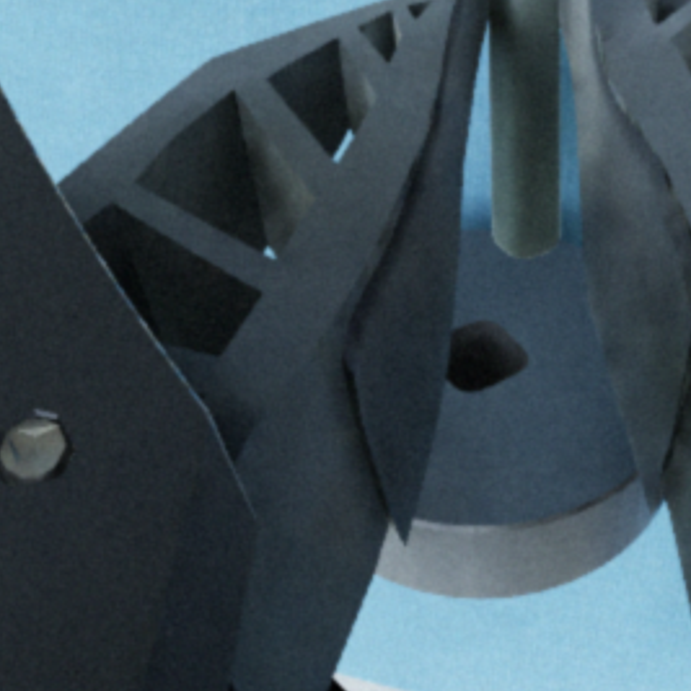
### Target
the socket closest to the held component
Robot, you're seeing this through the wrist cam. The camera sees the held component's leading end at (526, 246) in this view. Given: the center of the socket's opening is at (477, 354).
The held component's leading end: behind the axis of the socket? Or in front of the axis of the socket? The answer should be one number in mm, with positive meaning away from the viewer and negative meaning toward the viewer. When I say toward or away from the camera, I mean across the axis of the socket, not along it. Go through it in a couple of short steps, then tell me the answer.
Leading end at (526, 246), socket at (477, 354)
Gap along the axis ≈ 22.4 mm
Pushed straight in, it lands at (526, 371)
Its miss has a component of 17.3 px toward the viewer
Scale that way ≈ 5.24 px/mm
Offset = 17.3 / 5.24 = 3.3 mm
So: -3.3
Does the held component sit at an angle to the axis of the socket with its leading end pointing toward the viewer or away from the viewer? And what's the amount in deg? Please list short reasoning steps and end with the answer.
If it were straight, the held component would be seen about 50° from end-on
It's seen about 60° from end-on
Its tail end leans 60 - 50 = 10° away from the viewer, so its leading end points toward the viewer
So: Toward, 10°
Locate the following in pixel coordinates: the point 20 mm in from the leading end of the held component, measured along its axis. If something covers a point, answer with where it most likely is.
(524, 91)
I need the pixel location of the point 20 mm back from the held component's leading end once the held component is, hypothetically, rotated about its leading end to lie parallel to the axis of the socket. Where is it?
(526, 104)
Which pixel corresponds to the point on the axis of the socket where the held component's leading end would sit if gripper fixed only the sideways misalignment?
(471, 230)
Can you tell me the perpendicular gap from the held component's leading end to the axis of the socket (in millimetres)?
7.3 mm
